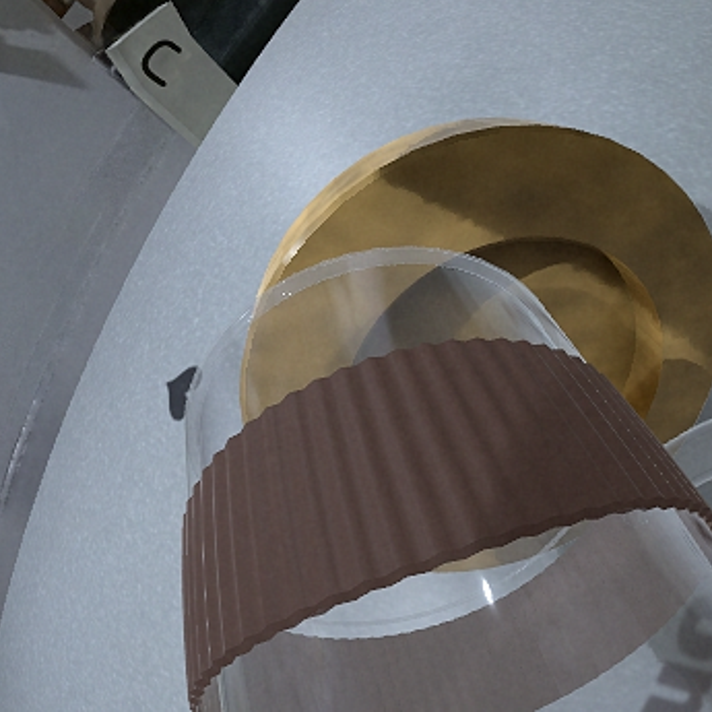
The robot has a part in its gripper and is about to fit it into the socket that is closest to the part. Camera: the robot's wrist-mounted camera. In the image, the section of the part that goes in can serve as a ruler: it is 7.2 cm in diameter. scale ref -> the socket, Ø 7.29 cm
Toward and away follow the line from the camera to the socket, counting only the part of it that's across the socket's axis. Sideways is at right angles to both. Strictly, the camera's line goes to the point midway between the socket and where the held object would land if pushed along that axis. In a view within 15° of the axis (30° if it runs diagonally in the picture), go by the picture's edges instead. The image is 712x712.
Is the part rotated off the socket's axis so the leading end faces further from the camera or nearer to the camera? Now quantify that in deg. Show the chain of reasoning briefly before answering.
If it were straight, the part would be seen about 38° from end-on
It's seen about 44° from end-on
Its back end leans 44 - 38 = 6° further from the camera, so its leading end points nearer to the camera
=> Nearer, 6°
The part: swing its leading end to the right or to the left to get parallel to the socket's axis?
Right
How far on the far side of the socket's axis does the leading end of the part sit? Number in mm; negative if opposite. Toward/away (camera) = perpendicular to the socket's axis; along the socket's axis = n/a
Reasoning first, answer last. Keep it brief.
Leading end at (385, 428), socket at (517, 405)
Gap along the axis ≈ 7.5 mm
Pushed straight in, it lands at (380, 405)
Its miss has a component of 52.9 px nearer to the camera
Scale that way ≈ 3.89 px/mm
Offset = 52.9 / 3.89 = 13.6 mm
=> -13.6
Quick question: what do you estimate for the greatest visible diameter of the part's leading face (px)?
385 px
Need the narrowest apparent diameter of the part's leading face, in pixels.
290 px
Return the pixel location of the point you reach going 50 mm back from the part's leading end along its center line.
(480, 683)
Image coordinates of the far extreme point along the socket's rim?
(547, 508)
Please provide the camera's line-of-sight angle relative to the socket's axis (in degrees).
41°
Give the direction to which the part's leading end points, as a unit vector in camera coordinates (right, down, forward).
[-0.23, -0.48, 0.85]
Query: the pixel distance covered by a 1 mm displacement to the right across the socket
4.7
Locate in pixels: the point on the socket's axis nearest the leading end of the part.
(529, 426)
